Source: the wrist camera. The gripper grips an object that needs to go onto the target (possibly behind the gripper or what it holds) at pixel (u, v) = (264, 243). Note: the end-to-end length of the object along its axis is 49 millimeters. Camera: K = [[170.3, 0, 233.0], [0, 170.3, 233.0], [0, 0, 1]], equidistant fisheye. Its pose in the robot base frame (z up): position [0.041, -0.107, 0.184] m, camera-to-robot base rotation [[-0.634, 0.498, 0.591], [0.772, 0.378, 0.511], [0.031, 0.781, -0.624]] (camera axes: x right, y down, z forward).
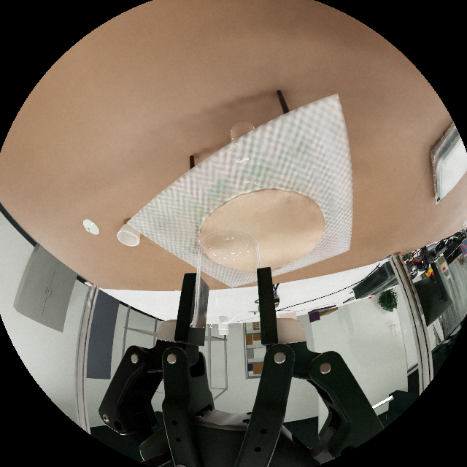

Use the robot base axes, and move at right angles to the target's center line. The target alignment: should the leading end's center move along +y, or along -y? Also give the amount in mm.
+y, 23.1 mm

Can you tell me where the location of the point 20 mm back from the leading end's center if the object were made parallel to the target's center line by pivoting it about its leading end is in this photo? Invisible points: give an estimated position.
(229, 272)

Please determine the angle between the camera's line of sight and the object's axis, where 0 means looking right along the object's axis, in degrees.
60°

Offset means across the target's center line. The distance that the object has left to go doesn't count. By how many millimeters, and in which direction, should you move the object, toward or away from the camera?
11.2 mm away from the camera

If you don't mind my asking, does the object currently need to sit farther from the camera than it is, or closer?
farther

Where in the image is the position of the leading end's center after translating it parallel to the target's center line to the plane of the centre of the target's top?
(228, 236)

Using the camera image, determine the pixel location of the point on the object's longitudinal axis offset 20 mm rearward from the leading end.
(228, 274)

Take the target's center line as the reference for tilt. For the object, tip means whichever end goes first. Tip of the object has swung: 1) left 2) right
2

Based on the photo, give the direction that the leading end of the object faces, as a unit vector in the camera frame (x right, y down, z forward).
[-0.01, -0.84, 0.54]

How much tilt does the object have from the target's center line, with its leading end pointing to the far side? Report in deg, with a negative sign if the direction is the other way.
-6

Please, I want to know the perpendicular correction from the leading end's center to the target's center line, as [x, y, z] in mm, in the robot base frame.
[-8.0, 23.1, 0.0]

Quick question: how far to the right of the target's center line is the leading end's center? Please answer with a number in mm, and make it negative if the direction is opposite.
-21.7

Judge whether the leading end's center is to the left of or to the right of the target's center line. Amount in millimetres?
Left, 21.7 mm

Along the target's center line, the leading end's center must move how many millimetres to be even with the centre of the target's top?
4.2 mm

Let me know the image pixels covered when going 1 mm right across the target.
1.5

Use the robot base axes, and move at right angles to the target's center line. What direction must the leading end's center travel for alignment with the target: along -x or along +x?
-x

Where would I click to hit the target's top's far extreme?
(262, 271)

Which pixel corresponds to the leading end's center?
(228, 241)
